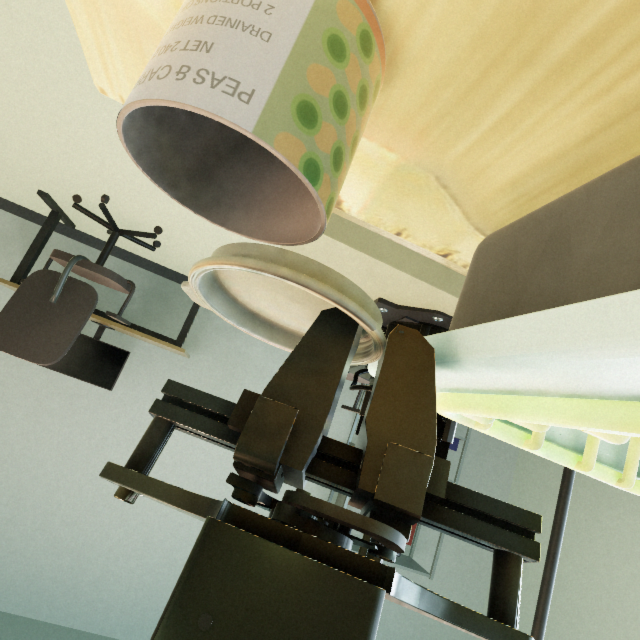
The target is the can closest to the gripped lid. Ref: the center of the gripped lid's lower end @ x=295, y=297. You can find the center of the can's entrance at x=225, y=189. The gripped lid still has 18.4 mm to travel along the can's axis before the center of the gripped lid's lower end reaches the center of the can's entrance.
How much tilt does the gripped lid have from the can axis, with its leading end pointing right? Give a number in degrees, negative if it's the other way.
+2
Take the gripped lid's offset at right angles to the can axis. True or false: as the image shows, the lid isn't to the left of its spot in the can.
True
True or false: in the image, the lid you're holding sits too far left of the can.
False
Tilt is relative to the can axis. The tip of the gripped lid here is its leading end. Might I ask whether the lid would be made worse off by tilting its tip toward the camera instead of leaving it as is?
No
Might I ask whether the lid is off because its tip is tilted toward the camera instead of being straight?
No
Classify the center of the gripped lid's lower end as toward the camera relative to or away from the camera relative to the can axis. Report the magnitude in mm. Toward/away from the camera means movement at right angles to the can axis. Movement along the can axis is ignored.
Away, 11.2 mm
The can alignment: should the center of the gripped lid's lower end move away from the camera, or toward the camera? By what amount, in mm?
Toward, 11.2 mm
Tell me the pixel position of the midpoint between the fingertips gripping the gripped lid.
x=374, y=331
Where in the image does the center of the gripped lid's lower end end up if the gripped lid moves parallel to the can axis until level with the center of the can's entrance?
x=314, y=248
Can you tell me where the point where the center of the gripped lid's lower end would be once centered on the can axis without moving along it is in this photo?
x=199, y=243
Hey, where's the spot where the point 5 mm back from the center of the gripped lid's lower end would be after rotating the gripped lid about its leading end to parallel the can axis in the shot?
x=289, y=311
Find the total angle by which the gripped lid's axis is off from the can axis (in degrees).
7°
